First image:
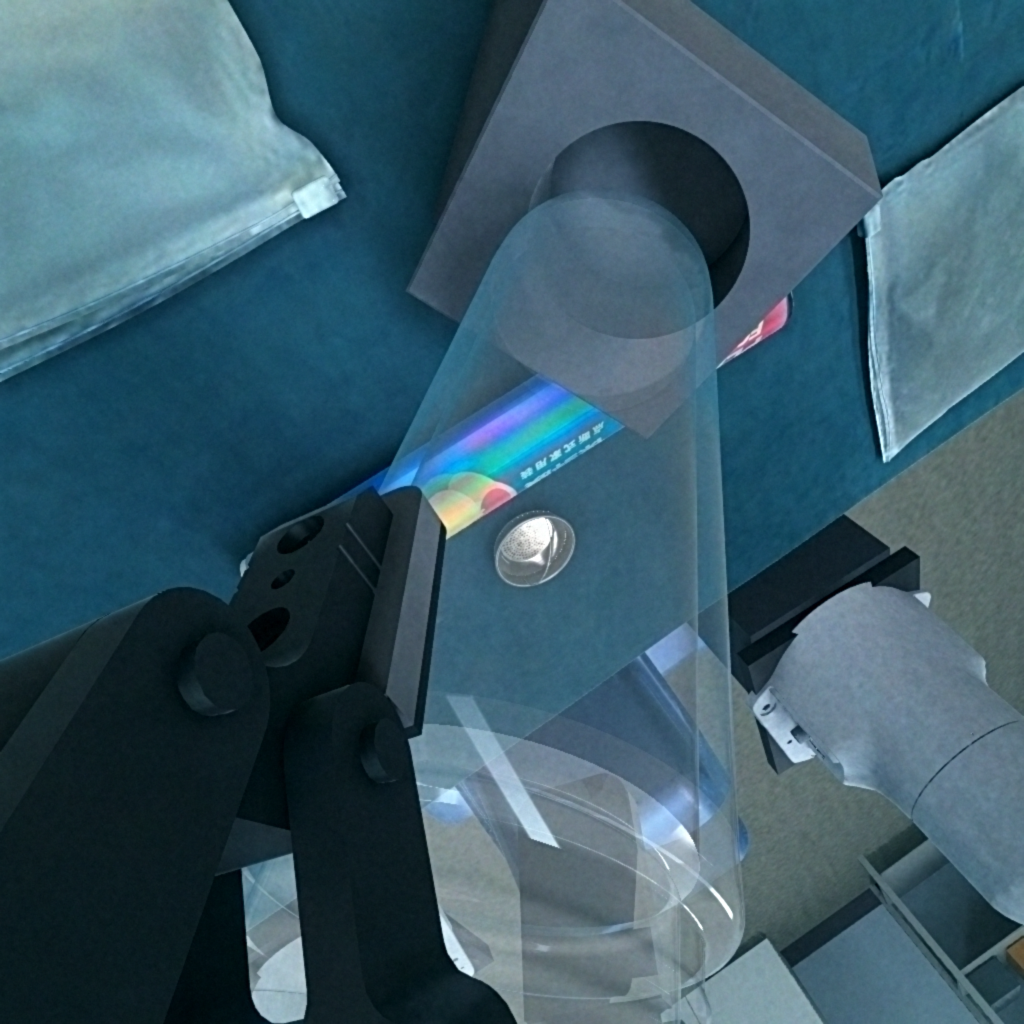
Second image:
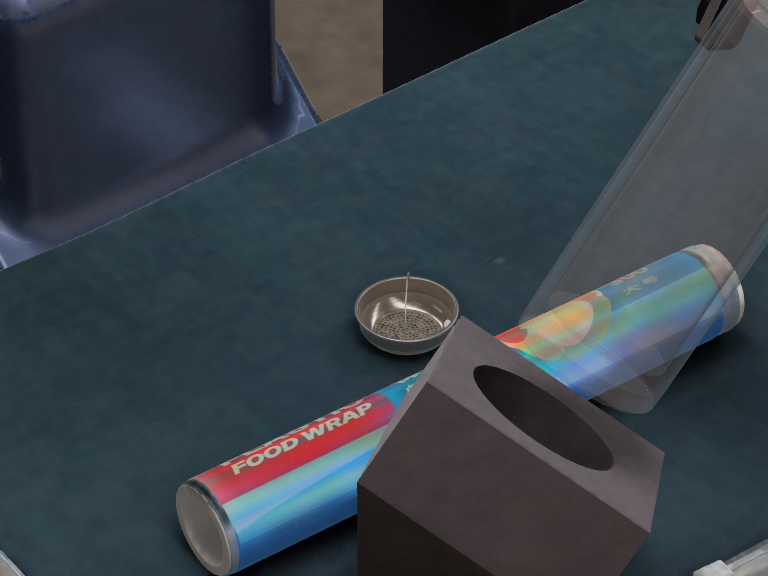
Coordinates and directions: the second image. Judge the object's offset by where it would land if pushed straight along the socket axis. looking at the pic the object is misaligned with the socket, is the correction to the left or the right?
to the left
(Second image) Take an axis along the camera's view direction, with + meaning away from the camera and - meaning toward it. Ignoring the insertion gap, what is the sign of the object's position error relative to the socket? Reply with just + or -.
+
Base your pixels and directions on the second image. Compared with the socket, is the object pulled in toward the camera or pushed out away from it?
Pushed out
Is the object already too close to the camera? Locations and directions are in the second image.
No
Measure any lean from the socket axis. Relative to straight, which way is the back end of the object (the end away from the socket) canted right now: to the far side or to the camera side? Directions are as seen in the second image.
Camera side
